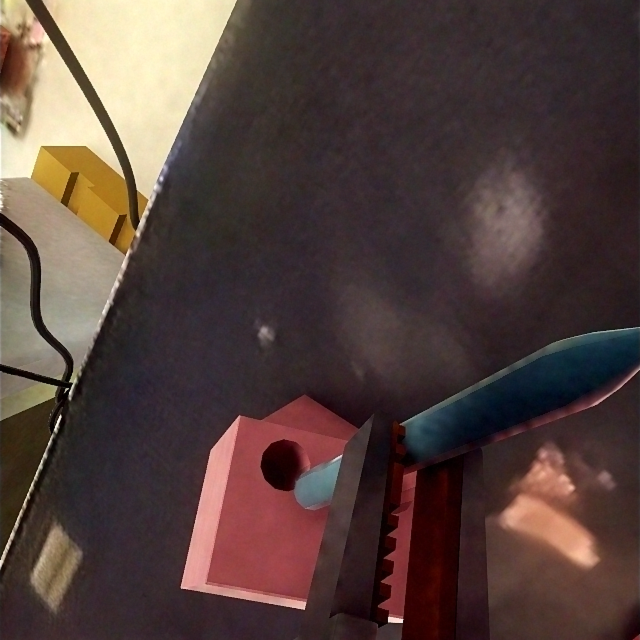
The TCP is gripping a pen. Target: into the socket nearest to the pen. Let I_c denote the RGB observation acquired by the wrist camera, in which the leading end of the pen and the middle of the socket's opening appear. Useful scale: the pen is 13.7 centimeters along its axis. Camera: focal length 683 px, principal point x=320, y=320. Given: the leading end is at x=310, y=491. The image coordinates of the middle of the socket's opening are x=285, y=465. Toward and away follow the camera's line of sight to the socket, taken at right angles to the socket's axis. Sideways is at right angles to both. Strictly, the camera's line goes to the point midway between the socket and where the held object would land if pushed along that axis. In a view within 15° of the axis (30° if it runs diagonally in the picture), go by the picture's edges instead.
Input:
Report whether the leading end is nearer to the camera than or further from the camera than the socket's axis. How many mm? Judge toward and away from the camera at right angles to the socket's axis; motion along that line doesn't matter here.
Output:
0.6 mm further
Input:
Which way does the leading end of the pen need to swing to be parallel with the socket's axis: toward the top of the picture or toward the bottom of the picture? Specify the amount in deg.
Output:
1° down
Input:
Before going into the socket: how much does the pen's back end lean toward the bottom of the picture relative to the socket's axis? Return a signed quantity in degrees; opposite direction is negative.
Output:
1
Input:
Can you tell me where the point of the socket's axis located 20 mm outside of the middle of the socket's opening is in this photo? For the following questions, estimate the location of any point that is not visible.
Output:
x=304, y=452
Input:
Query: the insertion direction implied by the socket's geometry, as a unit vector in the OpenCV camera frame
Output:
[-0.30, 0.37, 0.88]
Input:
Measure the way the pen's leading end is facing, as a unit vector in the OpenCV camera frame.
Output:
[-0.31, 0.35, 0.88]
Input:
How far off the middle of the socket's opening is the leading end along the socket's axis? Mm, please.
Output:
6.8 mm
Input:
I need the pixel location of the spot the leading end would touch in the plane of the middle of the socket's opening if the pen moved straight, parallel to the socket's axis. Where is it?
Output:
x=304, y=494
